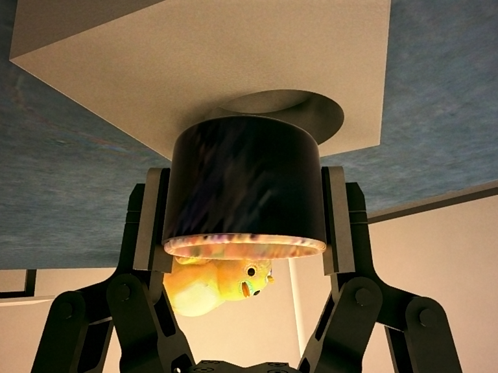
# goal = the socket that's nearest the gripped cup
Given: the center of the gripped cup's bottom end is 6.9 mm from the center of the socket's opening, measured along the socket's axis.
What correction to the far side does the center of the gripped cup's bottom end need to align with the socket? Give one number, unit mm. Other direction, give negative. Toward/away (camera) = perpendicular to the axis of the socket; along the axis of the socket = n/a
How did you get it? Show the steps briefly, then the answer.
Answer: Leading end at (245, 145), socket at (271, 131)
Gap along the axis ≈ 6.9 mm
Pushed straight in, it lands at (243, 130)
Its miss has a component of 4.1 px to the near side
Scale that way ≈ 1.12 px/mm
Offset = 4.1 / 1.12 = 3.7 mm
Answer: 3.7
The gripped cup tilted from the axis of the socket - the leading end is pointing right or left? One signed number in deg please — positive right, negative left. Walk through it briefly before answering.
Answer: Leading end at (245, 145)
30 mm back along its center line: (243, 219)
If it were straight, that would be at (252, 219)
The difference has a component of 8.5 px left
At about 2.7 px/mm, that's 8.5 / 2.7 = 3.1 mm
Its tail end leans asin(3.1 / 30) = 6° that way, so its leading end points right
Answer: 6
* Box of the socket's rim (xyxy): [199, 89, 343, 159]
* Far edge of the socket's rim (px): (271, 158)
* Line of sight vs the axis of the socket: 64 degrees
